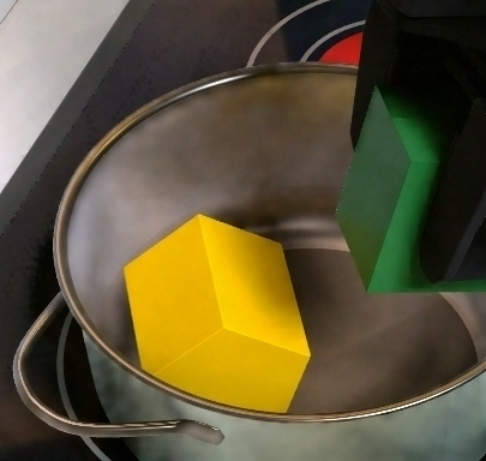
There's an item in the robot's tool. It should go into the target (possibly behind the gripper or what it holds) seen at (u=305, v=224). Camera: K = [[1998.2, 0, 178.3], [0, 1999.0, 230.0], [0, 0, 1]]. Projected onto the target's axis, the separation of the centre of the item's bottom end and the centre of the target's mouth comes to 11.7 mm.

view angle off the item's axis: 52.1 degrees
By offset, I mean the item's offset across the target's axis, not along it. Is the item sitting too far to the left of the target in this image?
No
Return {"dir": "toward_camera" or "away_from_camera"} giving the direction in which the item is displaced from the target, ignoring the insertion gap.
{"dir": "toward_camera"}
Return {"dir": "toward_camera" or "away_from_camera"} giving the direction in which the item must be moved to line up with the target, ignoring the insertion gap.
{"dir": "away_from_camera"}
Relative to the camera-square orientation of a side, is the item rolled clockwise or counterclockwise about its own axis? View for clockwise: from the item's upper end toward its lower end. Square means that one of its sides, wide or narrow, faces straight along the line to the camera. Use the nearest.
counterclockwise
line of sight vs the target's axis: 45.2 degrees
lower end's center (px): (428, 252)
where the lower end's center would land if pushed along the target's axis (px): (427, 288)
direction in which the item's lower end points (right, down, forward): [-0.19, 0.75, 0.63]
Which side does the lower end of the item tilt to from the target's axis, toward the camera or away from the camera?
toward
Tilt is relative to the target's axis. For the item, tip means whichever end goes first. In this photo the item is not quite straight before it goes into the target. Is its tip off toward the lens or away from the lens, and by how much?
Toward the lens, 5.7°
